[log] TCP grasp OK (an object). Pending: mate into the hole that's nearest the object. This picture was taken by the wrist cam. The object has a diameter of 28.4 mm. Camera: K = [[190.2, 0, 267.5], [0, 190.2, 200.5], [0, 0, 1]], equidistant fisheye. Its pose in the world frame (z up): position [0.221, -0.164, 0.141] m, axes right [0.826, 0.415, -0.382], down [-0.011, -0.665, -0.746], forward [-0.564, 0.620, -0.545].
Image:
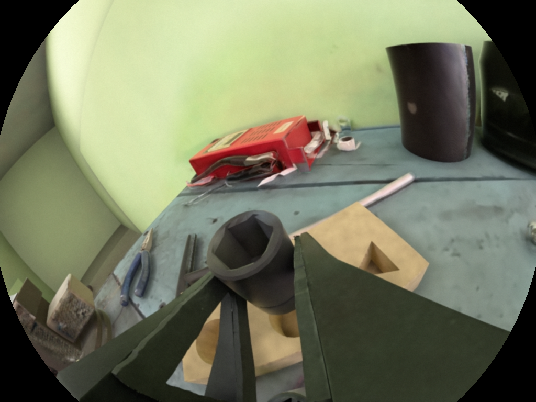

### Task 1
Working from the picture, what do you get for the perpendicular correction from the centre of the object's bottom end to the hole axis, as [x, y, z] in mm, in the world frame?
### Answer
[-0.5, -2.3, 0.0]
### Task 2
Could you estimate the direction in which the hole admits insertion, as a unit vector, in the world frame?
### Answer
[0.00, 0.00, -1.00]
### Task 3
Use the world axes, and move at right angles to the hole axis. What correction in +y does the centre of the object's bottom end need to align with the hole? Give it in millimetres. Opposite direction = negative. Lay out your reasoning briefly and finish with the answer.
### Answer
Move right ≈ -1.5 mm, along [0.89, 0.45, 0.00]
Move down in the image ≈ 1.8 mm, along [0.45, -0.89, 0.00]
y: -1.5 × 0.45 + 1.8 × -0.89 = -2.3 mm
Answer: -2.3
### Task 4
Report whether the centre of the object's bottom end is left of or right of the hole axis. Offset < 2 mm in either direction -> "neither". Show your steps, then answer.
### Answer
Leading end at (280, 287), hole at (295, 310)
Gap along the axis ≈ 29.5 mm
Pushed straight in, it lands at (297, 307)
Its miss has a component of 2.5 px right
Scale that way ≈ 1.68 px/mm
Offset = 2.5 / 1.68 = 1.5 mm
Answer: neither
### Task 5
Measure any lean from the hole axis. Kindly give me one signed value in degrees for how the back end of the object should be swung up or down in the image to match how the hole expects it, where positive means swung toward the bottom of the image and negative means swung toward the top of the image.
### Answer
-2°
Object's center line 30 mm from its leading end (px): (251, 253)
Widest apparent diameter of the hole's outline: 58 px
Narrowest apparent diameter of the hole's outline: 50 px
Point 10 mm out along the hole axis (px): (290, 304)
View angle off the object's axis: 31 deg
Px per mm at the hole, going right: 1.7
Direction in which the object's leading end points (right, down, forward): [0.39, 0.72, 0.58]
